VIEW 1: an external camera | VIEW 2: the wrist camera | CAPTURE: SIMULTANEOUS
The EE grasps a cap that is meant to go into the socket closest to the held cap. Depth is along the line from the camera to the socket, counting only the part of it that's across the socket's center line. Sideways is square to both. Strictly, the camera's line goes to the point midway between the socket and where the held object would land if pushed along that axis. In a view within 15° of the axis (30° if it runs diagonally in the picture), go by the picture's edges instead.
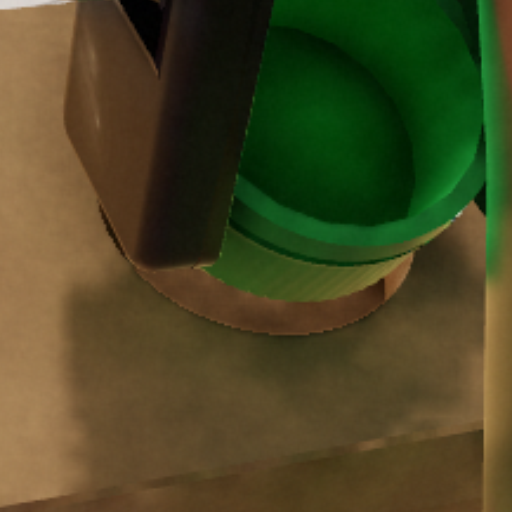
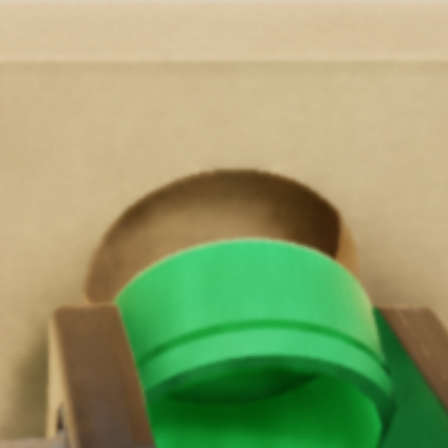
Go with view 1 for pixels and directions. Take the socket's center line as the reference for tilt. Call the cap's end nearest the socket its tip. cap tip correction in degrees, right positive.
10
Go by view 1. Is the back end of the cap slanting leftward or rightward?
It slants rightward.
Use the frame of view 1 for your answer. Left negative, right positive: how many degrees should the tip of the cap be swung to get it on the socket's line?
10°
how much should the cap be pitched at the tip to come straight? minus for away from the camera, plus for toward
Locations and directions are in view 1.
+14°
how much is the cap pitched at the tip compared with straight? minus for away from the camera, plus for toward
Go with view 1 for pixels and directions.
-14°
